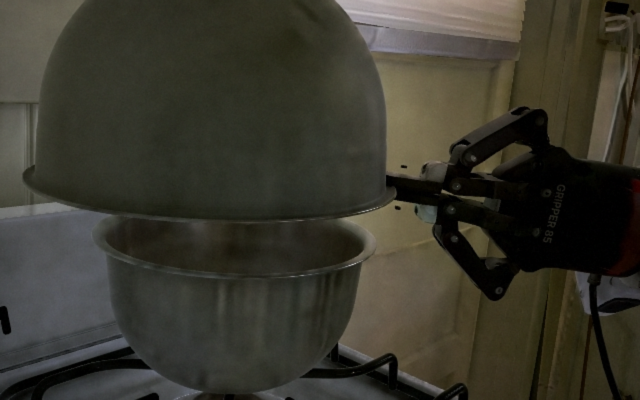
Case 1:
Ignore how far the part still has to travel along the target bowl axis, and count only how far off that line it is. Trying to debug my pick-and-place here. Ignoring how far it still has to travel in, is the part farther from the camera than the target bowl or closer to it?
Closer
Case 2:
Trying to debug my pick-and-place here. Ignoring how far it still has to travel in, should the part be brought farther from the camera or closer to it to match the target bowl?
Farther
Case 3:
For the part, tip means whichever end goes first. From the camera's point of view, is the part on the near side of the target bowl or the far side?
The near side.
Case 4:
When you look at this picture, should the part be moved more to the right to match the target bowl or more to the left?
right
